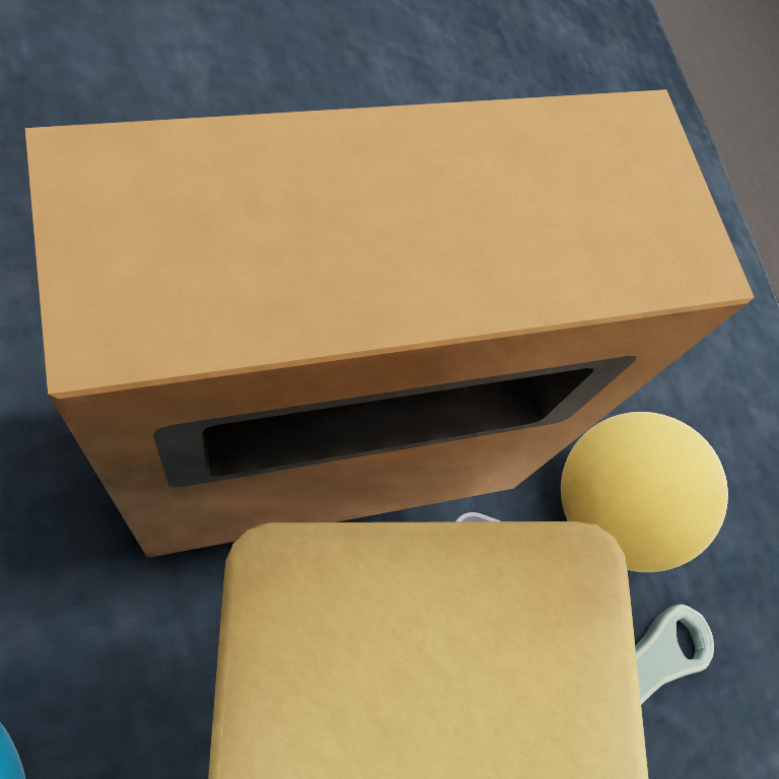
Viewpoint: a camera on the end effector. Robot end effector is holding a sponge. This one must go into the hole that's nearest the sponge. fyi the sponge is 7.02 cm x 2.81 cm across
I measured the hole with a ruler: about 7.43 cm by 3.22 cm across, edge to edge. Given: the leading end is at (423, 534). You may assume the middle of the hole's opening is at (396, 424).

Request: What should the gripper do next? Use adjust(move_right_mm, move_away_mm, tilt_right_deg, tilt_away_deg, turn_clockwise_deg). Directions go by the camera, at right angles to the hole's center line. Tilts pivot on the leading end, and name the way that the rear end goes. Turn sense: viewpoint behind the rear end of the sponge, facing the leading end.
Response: adjust(-0.2, -3.0, 13, 2, 13)
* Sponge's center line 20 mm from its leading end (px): (424, 643)
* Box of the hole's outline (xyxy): [201, 366, 598, 478]
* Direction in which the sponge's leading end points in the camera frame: [0.01, -0.93, 0.36]
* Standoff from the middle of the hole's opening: 22 mm
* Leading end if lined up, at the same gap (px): (422, 531)
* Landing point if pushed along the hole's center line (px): (398, 428)
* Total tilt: 13°
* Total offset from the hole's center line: 3 mm
